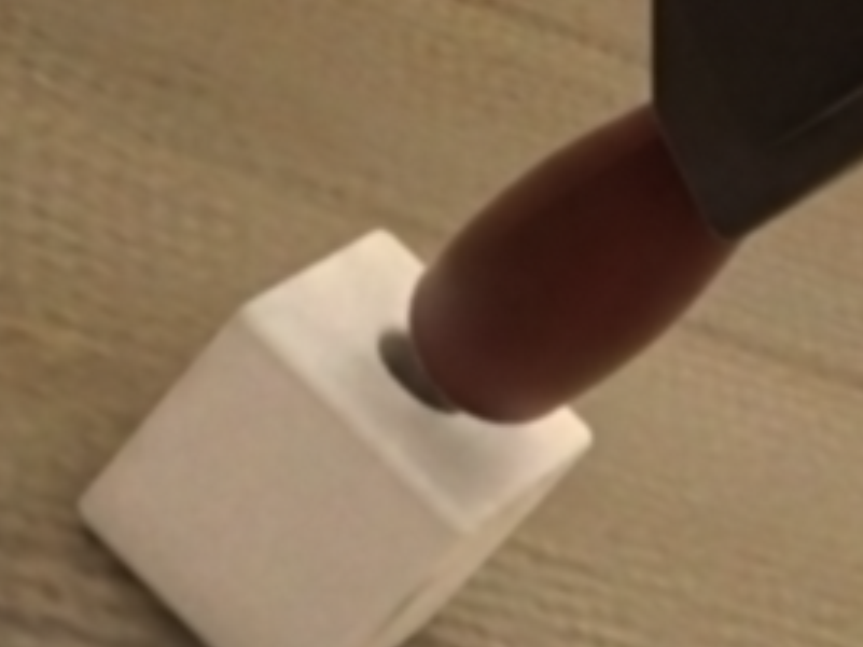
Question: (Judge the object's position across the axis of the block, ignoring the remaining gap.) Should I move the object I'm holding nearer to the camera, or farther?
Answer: I should move it farther.
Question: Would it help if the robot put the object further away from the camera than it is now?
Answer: Yes
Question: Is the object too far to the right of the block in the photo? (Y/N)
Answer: Y
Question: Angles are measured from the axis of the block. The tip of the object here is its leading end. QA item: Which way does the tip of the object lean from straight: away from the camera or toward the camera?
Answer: The tip leans 28° away from the camera.
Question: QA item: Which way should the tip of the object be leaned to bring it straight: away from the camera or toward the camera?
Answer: The tip should be leaned 28° toward the camera.
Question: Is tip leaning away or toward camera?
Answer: away
